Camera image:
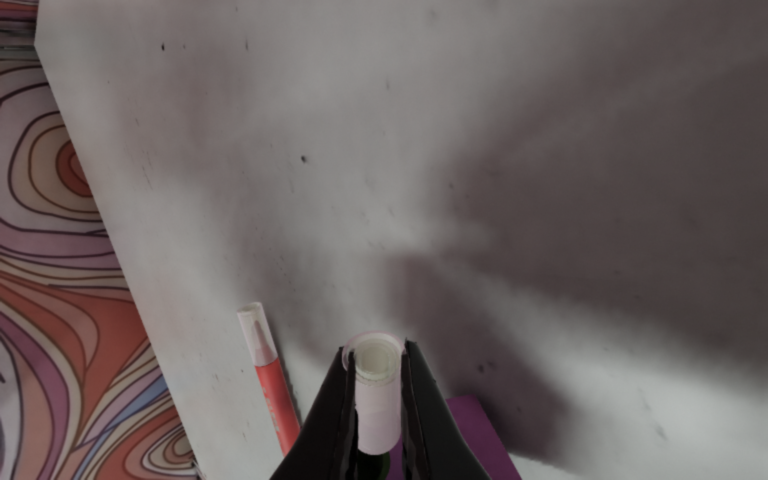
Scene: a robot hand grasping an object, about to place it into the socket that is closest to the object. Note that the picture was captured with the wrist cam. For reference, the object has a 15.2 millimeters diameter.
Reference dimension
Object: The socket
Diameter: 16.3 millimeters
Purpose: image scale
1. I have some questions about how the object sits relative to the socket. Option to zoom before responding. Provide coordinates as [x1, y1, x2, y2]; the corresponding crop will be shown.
[280, 200, 560, 480]
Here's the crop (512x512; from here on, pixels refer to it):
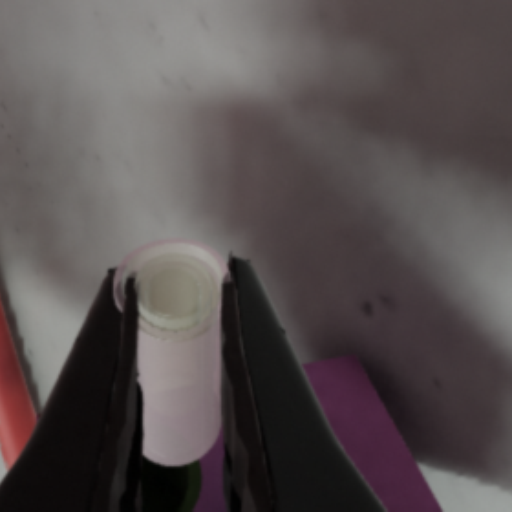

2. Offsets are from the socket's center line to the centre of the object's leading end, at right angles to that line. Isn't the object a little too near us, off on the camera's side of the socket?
No

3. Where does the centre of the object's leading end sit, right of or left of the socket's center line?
right

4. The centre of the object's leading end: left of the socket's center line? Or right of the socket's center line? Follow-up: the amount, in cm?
0.6 cm right

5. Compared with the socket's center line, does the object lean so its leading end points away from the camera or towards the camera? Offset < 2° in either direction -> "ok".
away

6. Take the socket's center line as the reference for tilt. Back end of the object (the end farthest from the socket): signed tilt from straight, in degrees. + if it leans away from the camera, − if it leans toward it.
-14°
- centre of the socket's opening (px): (137, 477)
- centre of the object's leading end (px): (174, 415)
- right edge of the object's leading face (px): (221, 412)
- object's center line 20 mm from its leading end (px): (173, 351)
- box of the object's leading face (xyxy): [126, 370, 221, 466]
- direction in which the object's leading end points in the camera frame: [-0.01, 0.77, 0.64]
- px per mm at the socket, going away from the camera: 6.0
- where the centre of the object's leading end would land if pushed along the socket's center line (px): (174, 450)
